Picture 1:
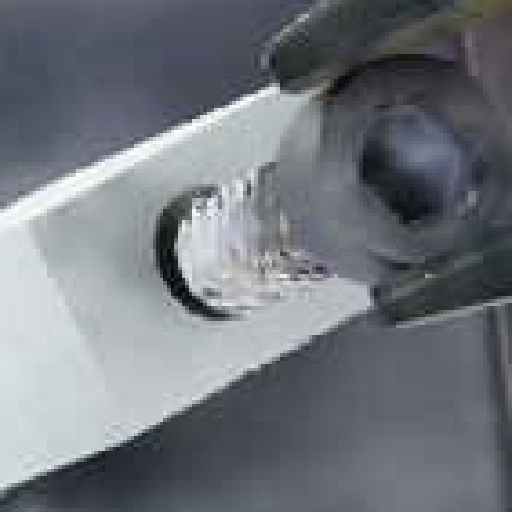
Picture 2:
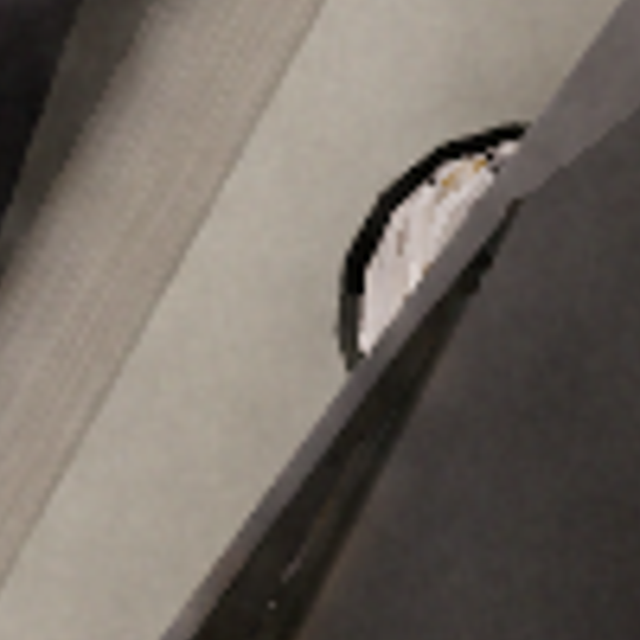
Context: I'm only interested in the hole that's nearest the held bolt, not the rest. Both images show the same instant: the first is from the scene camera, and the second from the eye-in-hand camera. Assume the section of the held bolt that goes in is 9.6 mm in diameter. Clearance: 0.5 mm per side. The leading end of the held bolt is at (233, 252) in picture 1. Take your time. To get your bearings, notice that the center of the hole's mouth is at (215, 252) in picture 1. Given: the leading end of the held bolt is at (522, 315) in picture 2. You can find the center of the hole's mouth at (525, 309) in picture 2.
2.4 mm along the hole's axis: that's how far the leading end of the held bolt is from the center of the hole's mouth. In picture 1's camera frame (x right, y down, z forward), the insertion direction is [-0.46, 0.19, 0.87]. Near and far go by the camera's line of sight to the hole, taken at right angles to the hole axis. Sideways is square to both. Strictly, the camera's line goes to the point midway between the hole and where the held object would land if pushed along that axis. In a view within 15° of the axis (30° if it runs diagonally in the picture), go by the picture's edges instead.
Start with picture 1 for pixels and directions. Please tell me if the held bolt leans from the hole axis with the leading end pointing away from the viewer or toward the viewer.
away
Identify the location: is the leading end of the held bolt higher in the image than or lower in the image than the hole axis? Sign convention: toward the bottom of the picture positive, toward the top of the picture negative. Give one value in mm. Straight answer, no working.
+1
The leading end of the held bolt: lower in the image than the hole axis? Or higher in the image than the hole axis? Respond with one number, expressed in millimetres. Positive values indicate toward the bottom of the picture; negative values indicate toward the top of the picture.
+1
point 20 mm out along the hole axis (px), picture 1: (349, 197)
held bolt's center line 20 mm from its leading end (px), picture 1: (312, 213)
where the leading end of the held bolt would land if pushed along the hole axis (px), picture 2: (510, 298)
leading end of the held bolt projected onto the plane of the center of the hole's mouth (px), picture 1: (217, 259)
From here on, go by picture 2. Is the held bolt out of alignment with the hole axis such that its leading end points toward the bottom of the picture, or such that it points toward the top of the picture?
down
